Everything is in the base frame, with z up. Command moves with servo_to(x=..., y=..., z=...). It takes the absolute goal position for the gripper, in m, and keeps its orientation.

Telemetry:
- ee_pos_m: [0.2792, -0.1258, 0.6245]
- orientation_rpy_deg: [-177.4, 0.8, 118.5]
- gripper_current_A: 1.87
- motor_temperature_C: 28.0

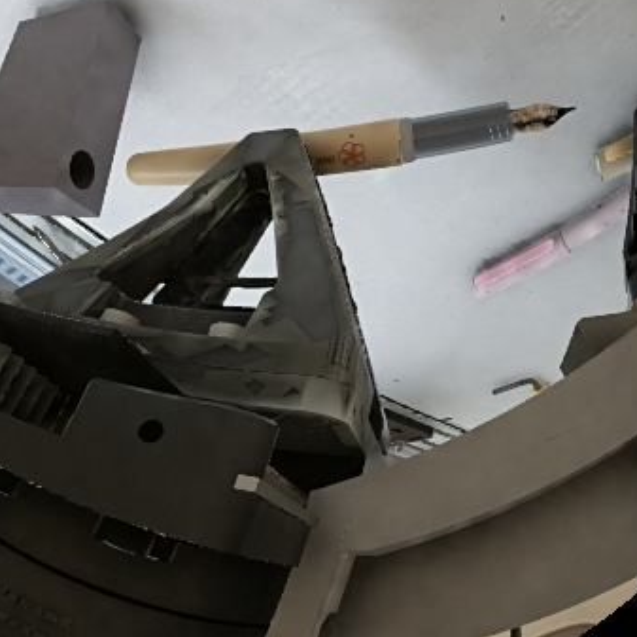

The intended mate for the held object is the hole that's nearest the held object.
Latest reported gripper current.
1.87 A
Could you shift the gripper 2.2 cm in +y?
servo_to(x=0.2792, y=-0.1038, z=0.6245)
